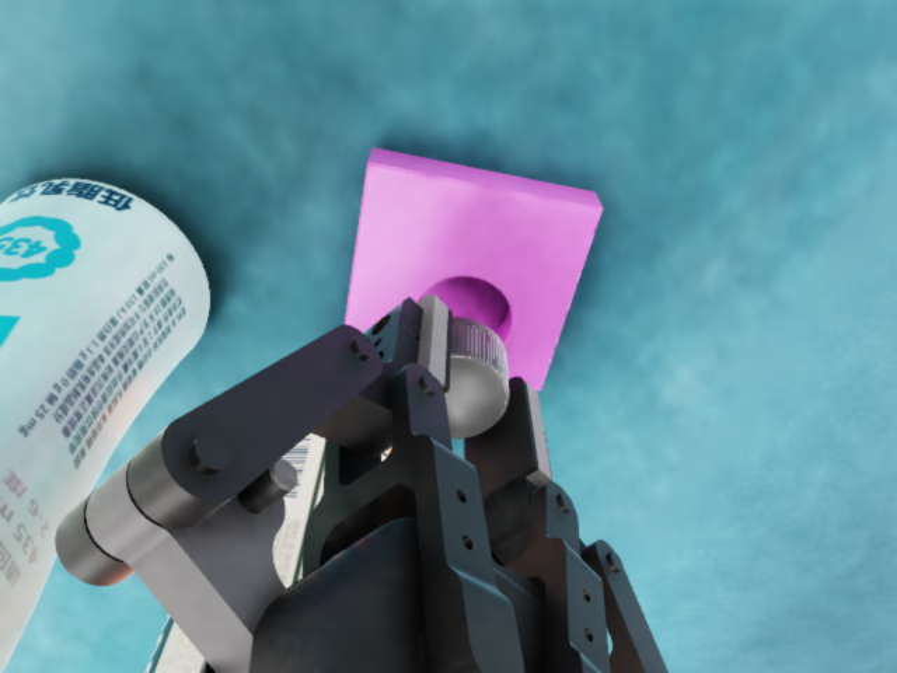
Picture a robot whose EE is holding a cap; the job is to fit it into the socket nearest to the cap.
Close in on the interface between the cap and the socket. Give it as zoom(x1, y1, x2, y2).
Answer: zoom(350, 230, 580, 460)
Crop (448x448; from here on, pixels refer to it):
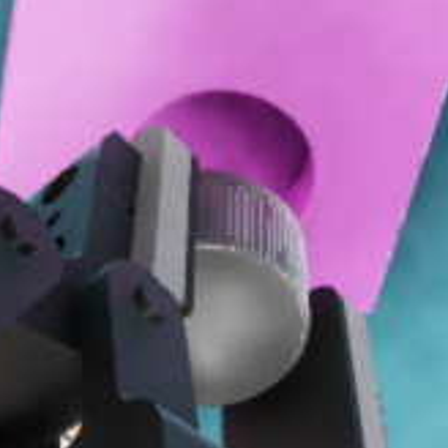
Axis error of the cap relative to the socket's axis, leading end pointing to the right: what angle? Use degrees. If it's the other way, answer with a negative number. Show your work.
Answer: Leading end at (202,254)
10 mm back along its center line: (200,297)
If it were straight, that would be at (202,295)
The difference has a component of 1.9 px to the left
At about 7.21 px/mm, that's 1.9 / 7.21 = 0.3 mm
Its back end leans asin(0.3 / 10) = 2° that way, so its leading end points to the right
=> 2
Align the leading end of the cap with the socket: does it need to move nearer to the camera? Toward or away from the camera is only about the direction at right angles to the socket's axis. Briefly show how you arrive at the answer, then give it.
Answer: Leading end at (202,254), socket at (218,175)
Gap along the axis ≈ 26.1 mm
Pushed straight in, it lands at (202,163)
Its miss has a component of 12.2 px nearer to the camera
Scale that way ≈ 5.32 px/mm
Offset = 12.2 / 5.32 = 2.3 mm
=> no
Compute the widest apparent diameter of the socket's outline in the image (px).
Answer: 192 px
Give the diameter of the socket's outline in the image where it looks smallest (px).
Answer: 164 px
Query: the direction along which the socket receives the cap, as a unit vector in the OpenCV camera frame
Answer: [0.01, -0.53, 0.85]
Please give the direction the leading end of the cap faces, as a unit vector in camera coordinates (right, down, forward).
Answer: [0.03, -0.57, 0.82]
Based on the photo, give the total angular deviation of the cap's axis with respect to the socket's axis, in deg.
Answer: 3°
